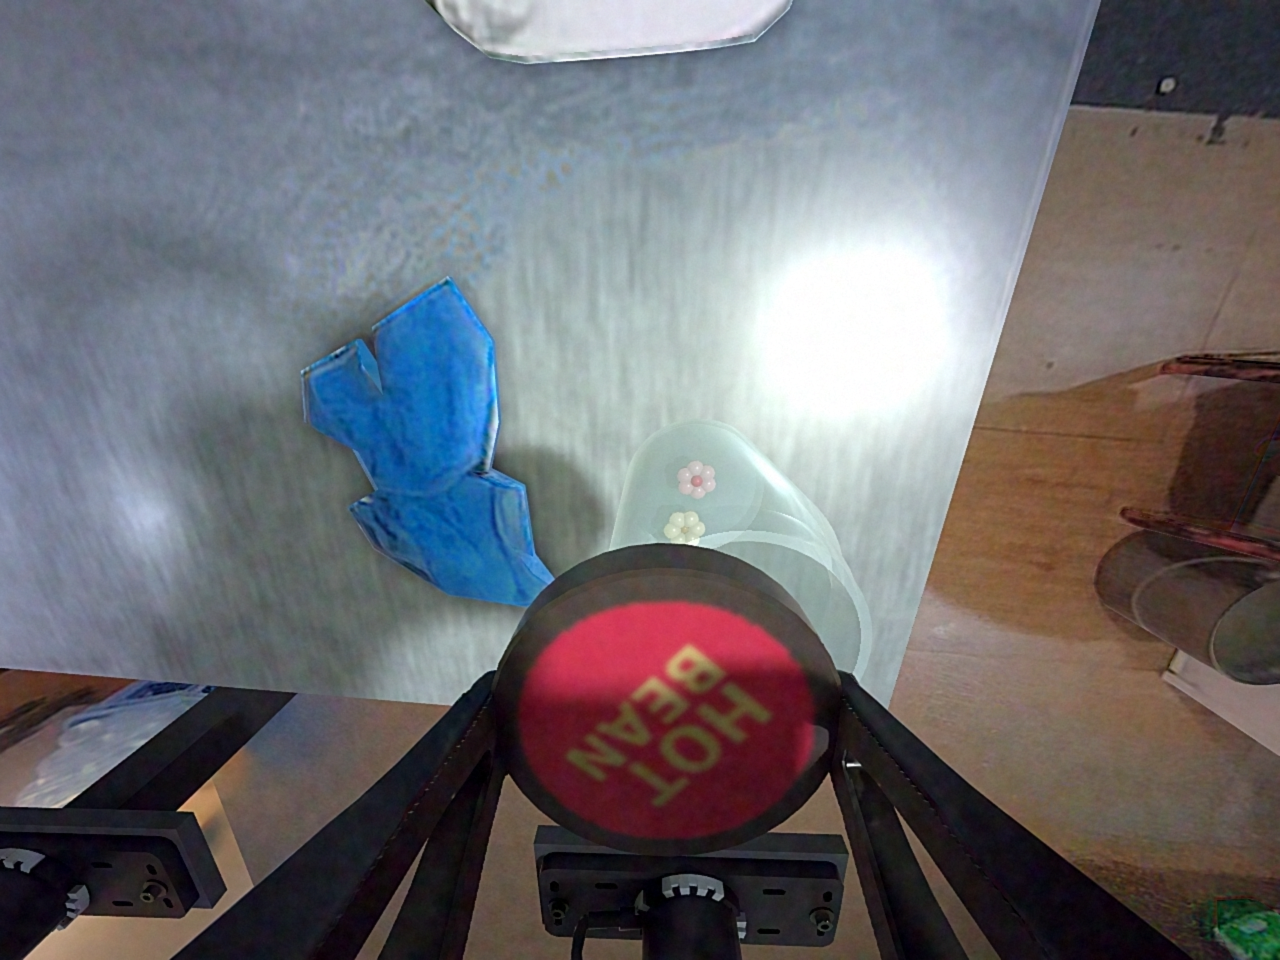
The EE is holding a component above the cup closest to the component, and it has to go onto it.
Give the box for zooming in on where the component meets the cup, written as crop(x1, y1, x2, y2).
crop(130, 170, 920, 960)
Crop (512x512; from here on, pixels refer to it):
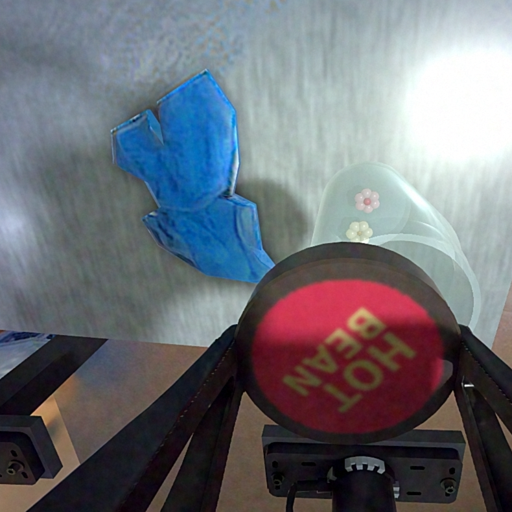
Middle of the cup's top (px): [395, 310]
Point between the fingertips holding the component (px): [345, 337]
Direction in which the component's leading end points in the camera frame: [0.03, -0.28, 0.96]
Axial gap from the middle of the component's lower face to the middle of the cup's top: 6.0 mm
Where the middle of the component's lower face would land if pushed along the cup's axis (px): [345, 323]

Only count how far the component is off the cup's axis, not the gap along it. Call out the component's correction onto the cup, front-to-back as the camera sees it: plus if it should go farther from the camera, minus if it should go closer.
-3.6 mm

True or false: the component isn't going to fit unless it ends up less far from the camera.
True

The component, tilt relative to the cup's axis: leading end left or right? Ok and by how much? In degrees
Left, 1°

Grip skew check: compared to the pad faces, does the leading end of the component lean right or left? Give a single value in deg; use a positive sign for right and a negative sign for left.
0

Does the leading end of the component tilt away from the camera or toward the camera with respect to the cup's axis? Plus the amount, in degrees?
Away, 1°
